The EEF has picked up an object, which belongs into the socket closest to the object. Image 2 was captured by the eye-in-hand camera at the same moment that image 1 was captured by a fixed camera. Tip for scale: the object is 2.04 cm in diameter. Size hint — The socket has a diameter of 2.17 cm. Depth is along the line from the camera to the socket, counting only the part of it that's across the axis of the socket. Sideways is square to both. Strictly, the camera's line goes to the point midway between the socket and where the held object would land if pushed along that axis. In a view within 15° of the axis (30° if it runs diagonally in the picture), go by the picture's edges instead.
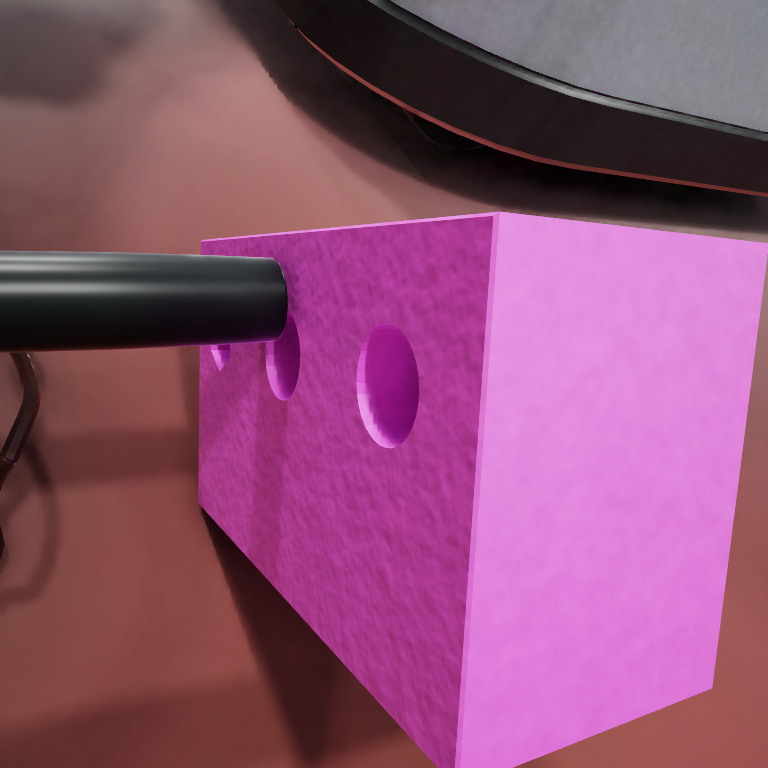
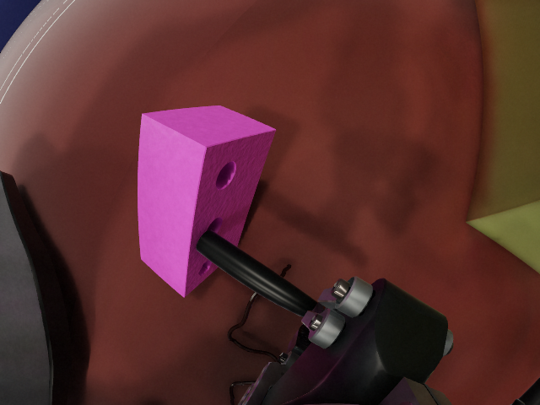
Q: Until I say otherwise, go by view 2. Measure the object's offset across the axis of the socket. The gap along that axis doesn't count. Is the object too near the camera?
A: Yes
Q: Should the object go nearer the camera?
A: No
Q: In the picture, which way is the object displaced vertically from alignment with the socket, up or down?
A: Down
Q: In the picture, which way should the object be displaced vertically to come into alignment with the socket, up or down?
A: Up
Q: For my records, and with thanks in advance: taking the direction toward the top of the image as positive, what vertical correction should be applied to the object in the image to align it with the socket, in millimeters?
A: +12 mm
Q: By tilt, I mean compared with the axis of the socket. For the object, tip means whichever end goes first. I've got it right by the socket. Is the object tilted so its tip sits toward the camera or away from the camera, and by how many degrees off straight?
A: Tip toward the camera, 3°
